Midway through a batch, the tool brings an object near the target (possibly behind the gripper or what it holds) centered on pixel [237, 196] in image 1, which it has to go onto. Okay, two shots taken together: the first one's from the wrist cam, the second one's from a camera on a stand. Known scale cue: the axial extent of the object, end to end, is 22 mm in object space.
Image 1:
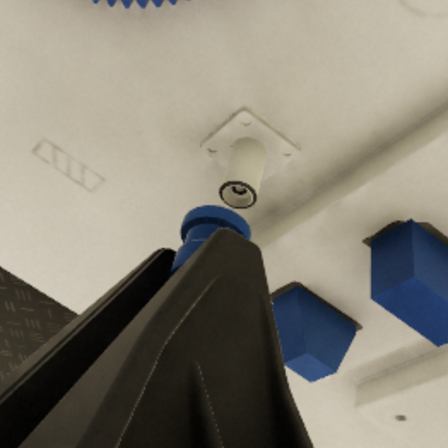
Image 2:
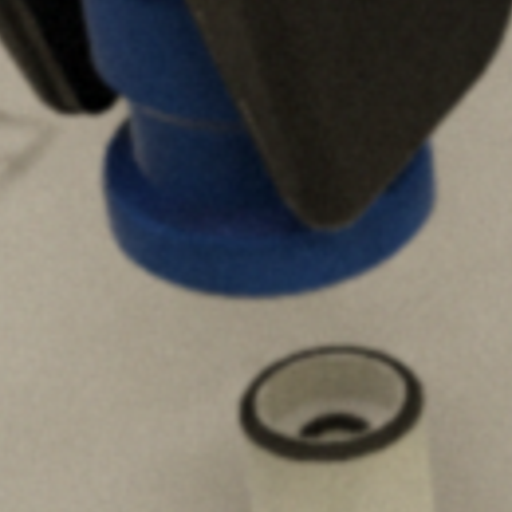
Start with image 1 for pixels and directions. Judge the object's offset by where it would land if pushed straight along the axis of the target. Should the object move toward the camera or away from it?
toward

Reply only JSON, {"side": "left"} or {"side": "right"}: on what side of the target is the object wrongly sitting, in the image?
{"side": "left"}

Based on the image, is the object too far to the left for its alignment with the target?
Yes
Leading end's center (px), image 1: [217, 228]
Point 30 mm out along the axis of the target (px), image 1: [208, 313]
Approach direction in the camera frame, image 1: [0.22, -0.61, 0.76]
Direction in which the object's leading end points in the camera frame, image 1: [0.22, -0.61, 0.76]
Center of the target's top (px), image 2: [330, 396]
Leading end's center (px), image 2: [272, 209]
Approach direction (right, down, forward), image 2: [0.07, 0.79, 0.61]
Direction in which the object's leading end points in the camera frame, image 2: [0.06, 0.78, 0.62]
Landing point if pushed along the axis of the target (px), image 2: [292, 367]
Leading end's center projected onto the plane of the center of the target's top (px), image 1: [224, 198]
